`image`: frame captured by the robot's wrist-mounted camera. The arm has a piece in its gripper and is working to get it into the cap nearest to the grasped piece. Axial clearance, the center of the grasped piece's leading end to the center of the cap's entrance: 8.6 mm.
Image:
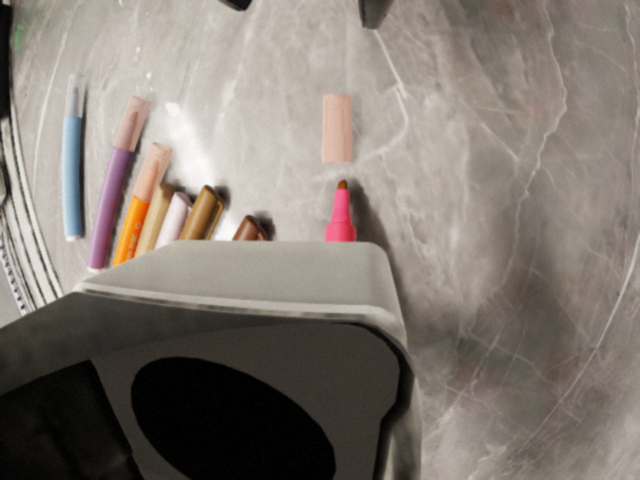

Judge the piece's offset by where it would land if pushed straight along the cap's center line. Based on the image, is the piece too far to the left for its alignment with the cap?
No

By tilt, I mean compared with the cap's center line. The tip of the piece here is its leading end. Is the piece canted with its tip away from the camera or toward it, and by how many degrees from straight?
Tip away from the camera, 28°

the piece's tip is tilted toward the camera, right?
no

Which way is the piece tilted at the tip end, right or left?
Right

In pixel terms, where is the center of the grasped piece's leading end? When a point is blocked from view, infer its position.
(343, 179)

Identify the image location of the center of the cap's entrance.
(336, 162)

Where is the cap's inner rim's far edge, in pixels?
(336, 163)

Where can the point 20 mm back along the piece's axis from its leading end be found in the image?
(342, 215)

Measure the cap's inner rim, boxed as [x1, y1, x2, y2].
[326, 162, 346, 163]

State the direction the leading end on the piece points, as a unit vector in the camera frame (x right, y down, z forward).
[0.06, -0.96, 0.28]

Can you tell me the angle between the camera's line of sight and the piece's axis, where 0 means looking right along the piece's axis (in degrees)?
62

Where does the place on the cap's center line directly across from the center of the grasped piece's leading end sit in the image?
(336, 179)

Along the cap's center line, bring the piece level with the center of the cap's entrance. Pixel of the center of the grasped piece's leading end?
(343, 162)
